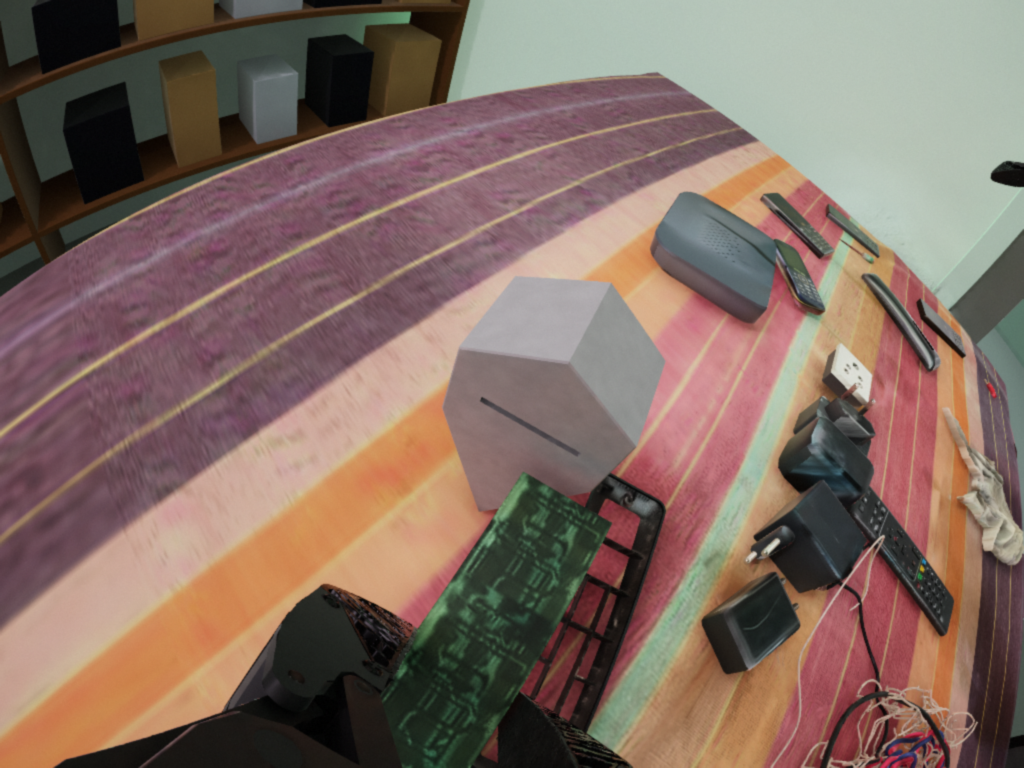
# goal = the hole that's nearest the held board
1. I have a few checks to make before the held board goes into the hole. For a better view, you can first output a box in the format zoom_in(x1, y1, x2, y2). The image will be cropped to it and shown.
zoom_in(260, 148, 880, 768)
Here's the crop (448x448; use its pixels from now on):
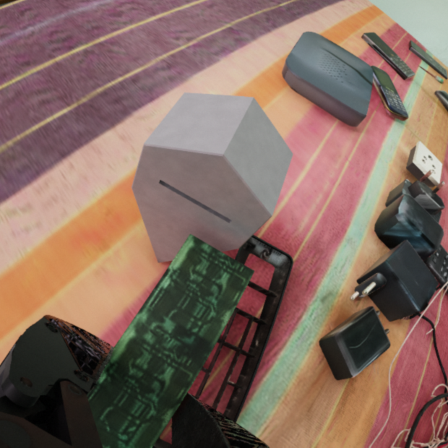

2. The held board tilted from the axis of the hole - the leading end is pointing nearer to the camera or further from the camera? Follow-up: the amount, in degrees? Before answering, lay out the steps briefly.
Leading end at [222, 252]
50 mm back along its center line: [175, 331]
If it were straight, that would be at [183, 334]
The difference has a component of 1.5 px further from the camera
At about 0.53 px/mm, that's 1.5 / 0.53 = 2.8 mm
Its back end leans asin(2.8 / 50) = 3° that way, so its leading end points nearer to the camera
So: Nearer, 3°

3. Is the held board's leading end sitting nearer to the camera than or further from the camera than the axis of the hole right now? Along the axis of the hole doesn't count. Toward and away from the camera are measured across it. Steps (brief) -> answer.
Leading end at [222, 252], hole at [195, 201]
Gap along the axis ≈ 10.0 mm
Pushed straight in, it lands at [228, 238]
Its miss has a component of 17.9 px further from the camera
Scale that way ≈ 1.02 px/mm
Offset = 17.9 / 1.02 = 17.5 mm
So: Further

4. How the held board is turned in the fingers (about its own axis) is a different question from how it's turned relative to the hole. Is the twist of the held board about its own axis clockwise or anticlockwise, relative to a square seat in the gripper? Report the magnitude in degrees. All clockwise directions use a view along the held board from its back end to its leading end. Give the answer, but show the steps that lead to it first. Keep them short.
Across its leading end, its midline runs from [190, 233] to [254, 271]
Square in the fingers, that would run from [191, 231] to [252, 272]
So it's rolled about 9° anticlockwise
So: Anticlockwise, 9°

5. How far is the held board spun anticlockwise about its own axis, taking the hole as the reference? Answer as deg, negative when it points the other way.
6

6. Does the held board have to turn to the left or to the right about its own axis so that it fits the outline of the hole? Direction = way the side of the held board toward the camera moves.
Right

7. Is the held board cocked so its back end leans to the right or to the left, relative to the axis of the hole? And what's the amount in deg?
Left, 4°
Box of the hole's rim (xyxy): [158, 179, 232, 223]
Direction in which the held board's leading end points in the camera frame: [0.50, -0.67, 0.56]
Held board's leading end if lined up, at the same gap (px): [187, 216]
